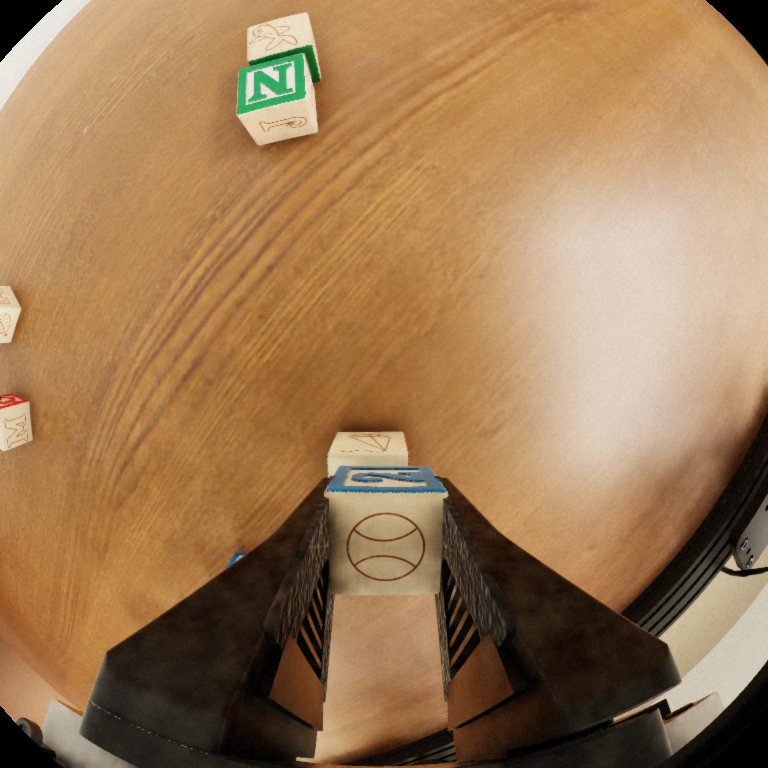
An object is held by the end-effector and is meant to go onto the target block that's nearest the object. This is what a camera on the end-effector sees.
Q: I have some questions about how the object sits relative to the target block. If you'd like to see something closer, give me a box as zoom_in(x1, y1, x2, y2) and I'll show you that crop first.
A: zoom_in(270, 410, 490, 630)
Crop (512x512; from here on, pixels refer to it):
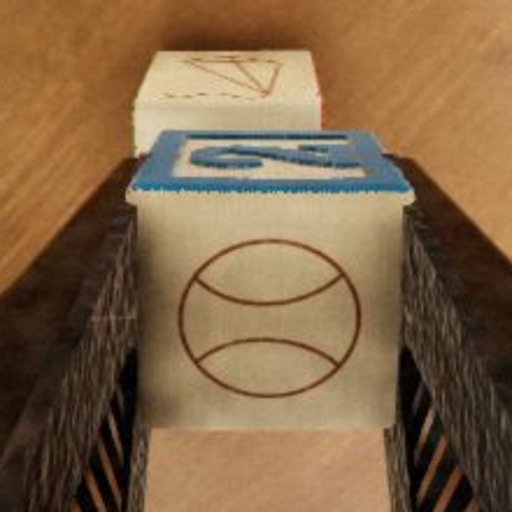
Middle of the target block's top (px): [228, 192]
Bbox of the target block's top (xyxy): [129, 104, 324, 269]
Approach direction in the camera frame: [-0.01, -0.15, 0.99]
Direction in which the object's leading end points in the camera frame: [-0.02, 0.03, 1.00]
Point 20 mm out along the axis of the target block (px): [224, 257]
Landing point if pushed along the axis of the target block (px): [264, 184]
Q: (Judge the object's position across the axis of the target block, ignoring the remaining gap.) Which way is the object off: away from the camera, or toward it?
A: toward
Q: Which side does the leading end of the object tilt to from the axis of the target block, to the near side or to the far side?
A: Far side
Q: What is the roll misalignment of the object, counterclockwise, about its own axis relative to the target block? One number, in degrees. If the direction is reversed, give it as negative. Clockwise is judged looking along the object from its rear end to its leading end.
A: -1
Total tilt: 10°
